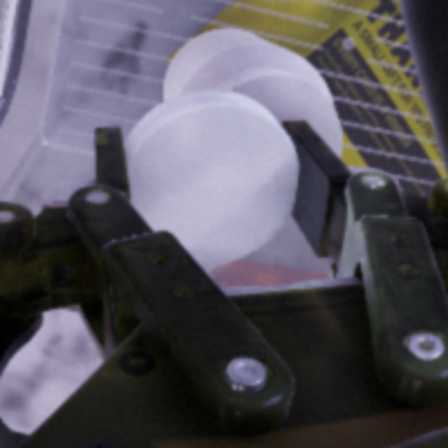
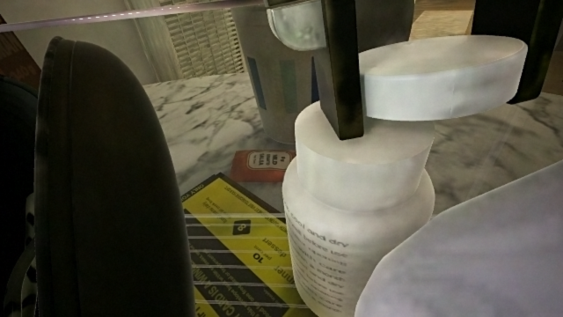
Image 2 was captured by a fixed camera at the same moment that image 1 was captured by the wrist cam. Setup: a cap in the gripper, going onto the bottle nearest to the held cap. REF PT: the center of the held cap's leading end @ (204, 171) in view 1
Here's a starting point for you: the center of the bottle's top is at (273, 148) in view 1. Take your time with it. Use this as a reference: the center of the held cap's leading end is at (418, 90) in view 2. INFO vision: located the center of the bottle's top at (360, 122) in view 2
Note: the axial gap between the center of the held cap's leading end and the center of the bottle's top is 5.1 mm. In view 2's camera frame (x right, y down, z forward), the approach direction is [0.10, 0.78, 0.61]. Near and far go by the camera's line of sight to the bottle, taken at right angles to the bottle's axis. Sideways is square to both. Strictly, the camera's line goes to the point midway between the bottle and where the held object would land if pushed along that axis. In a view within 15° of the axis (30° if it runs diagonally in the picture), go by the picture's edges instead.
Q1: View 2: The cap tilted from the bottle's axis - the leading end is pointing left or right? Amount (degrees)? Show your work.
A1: Leading end at (418, 90)
10 mm back along its center line: (420, 57)
If it were straight, that would be at (425, 58)
The difference has a component of 5.6 px left
At about 3.82 px/mm, that's 5.6 / 3.82 = 1.5 mm
Its tail end leans asin(1.5 / 10) = 9° that way, so its leading end points right
Answer: 9° right
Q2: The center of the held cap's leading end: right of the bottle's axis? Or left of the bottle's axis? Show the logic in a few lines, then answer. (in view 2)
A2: Leading end at (418, 90), bottle at (360, 122)
Gap along the axis ≈ 5.1 mm
Pushed straight on, it lands at (414, 105)
Its miss has a component of 50.7 px right
Scale that way ≈ 3.39 px/mm
Offset = 50.7 / 3.39 = 15.0 mm
Answer: right
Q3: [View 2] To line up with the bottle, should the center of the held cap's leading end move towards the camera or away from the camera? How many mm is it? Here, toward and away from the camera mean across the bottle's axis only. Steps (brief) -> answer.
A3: View 2: leading end at (418, 90), bottle at (360, 122)
View 1: leading end at (204, 171), bottle at (273, 148)
Let g be the gap along the axis, d the offset away from view 2's camera, and s the offset to the right in view 2
s ≈ 15.0 mm
In view 2 it looks 10.5 mm out along the axis: 0.86 g + 0.51 d - 0.05 s = 10.5
In view 1 it looks -18.0 mm across the axis (right is positive): -0.94 d - 0.35 s = -18.0
Solving: g = 5.0 mm, d = 13.6 mm
Answer: 13.6 mm towards
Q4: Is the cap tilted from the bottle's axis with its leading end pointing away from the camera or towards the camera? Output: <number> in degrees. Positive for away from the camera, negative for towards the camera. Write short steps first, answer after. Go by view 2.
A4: If it were straight, the cap would be seen about 66° from end-on
It's seen about 72° from end-on
Its tail end leans 72 - 66 = 6° away from the camera, so its leading end points towards the camera
Answer: -6
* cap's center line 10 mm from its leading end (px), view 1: (212, 189)
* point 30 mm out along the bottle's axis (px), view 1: (301, 183)
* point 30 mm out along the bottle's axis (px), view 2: (371, 12)
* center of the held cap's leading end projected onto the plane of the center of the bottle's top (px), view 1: (202, 165)
